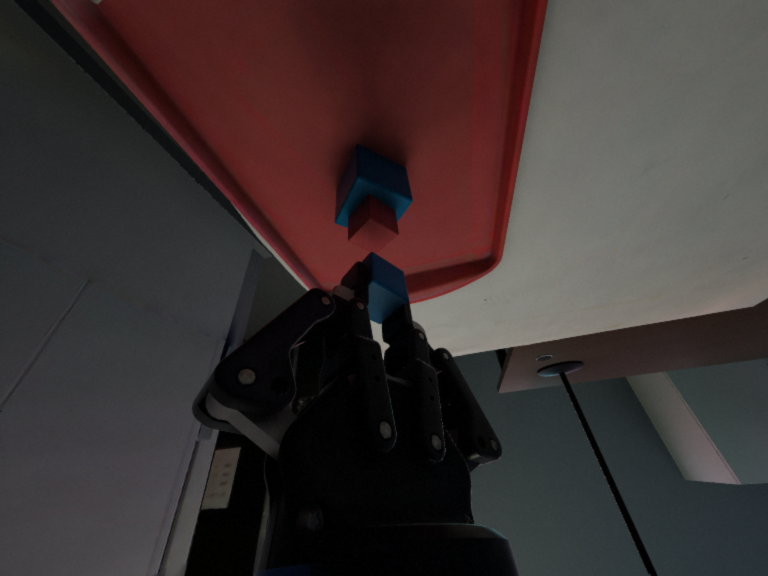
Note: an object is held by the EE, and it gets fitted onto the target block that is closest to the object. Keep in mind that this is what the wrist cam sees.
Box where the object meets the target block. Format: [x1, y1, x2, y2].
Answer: [290, 180, 450, 340]
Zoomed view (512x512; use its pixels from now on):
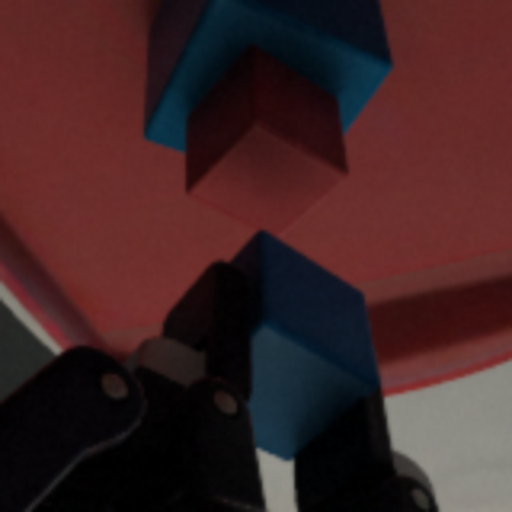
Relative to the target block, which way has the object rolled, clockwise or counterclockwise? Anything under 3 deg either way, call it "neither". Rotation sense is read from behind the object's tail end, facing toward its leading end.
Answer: neither
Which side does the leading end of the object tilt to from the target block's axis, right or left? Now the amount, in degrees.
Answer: right, 0.5 deg
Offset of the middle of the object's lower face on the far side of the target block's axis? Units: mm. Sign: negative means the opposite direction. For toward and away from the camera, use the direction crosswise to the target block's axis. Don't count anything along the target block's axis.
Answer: 0.5
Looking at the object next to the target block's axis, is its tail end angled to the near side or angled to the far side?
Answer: near side
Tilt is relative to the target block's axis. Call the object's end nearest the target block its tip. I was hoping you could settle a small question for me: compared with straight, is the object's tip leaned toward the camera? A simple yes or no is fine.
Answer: No
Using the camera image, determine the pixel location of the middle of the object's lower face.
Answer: (272, 302)
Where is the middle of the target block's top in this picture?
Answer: (266, 186)
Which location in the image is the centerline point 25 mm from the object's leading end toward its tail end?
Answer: (276, 383)
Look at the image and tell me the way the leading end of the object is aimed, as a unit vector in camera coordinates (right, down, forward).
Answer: [-0.06, -0.67, 0.74]
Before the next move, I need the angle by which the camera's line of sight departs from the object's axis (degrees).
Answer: 39.1 deg
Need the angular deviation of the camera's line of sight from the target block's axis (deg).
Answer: 44.5 deg
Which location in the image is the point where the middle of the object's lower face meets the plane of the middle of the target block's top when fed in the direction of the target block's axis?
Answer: (265, 188)
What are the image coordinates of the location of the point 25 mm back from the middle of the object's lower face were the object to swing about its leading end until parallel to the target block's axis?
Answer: (279, 400)
